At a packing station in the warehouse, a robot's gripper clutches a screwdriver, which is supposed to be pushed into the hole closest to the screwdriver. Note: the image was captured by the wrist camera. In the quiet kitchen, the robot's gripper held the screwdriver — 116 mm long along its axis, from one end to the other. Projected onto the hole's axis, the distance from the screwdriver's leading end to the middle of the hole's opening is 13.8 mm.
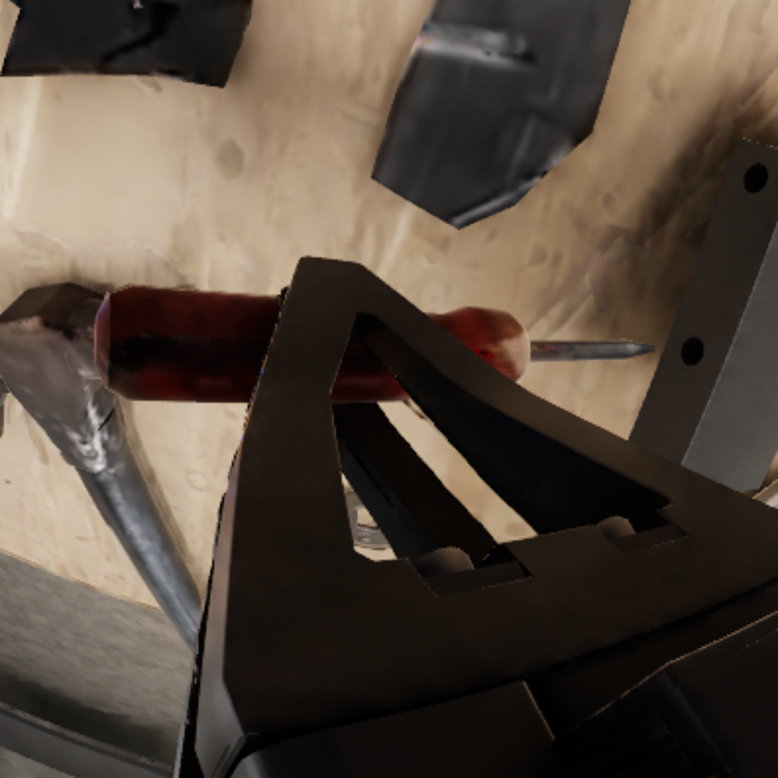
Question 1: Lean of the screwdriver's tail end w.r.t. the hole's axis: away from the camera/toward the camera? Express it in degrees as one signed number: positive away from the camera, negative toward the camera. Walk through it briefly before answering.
Leading end at (652, 348)
50 mm back along its center line: (470, 351)
If it were straight, that would be at (466, 328)
The difference has a component of 5.4 px toward the camera
At about 2.82 px/mm, that's 5.4 / 2.82 = 1.9 mm
Its tail end leans asin(1.9 / 50) = 2° that way, so its leading end points away from the camera
Final answer: -2

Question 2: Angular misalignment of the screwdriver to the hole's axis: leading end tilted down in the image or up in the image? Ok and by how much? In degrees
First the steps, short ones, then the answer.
Leading end at (652, 348)
50 mm back along its center line: (470, 351)
If it were straight, that would be at (466, 328)
The difference has a component of 22.0 px down in the image
At about 5.34 px/mm, that's 22.0 / 5.34 = 4.1 mm
Its tail end leans asin(4.1 / 50) = 5° that way, so its leading end points up in the image
Final answer: 5° up
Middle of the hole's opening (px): (692, 351)
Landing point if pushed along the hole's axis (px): (691, 351)
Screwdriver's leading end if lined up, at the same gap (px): (653, 347)
